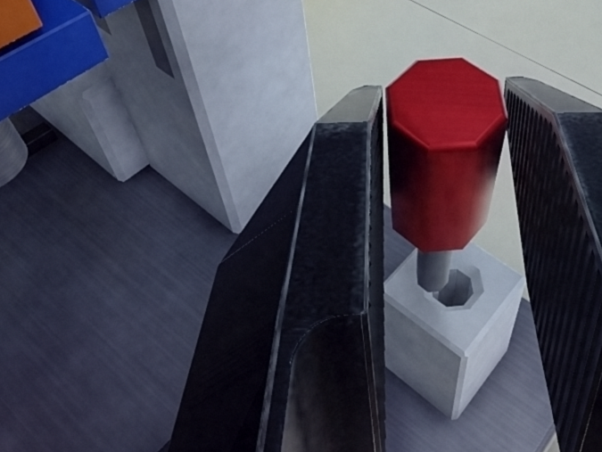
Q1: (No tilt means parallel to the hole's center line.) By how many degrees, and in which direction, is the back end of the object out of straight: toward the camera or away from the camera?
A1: 8°, toward the camera
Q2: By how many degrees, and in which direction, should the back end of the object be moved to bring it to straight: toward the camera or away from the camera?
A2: 8°, away from the camera
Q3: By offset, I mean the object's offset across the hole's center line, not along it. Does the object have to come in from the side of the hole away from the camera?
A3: No
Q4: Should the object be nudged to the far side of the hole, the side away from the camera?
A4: Yes
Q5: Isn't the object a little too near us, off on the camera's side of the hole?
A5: Yes
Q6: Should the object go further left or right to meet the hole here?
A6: right
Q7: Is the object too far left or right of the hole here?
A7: left
